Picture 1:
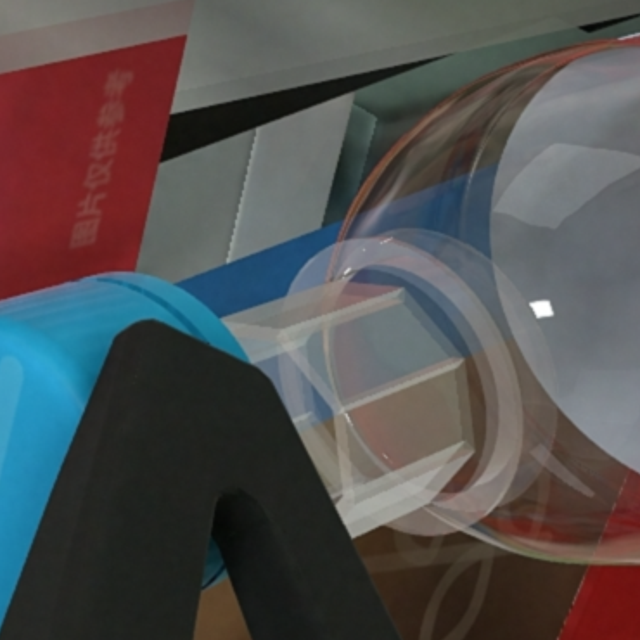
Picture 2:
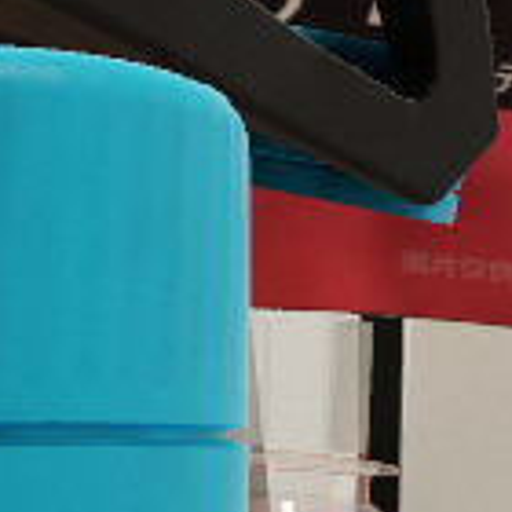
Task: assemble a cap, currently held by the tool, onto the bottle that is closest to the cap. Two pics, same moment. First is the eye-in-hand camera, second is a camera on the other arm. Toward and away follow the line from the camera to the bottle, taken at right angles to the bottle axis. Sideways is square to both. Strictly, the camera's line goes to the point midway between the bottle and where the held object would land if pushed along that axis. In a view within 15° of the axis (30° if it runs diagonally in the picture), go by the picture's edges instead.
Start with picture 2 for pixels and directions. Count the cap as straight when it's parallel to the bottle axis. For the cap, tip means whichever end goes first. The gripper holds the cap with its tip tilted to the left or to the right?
The tip is tilted to the left.

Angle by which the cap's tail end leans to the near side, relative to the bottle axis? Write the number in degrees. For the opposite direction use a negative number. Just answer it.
10.1

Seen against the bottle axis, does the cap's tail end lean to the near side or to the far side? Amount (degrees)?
Near side, 10.1°

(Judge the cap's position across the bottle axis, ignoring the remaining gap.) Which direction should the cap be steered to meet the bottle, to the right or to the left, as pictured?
It should be steered to the left.
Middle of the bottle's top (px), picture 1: (262, 436)
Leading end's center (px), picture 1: (137, 433)
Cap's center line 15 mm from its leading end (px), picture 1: (27, 474)
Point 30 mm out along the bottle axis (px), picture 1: (15, 533)
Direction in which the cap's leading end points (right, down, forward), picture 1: [0.68, -0.12, 0.72]
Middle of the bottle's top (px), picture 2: (260, 314)
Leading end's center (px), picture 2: (315, 192)
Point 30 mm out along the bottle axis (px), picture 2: (263, 86)
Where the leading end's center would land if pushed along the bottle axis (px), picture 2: (312, 318)
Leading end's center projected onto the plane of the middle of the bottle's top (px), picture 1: (267, 385)
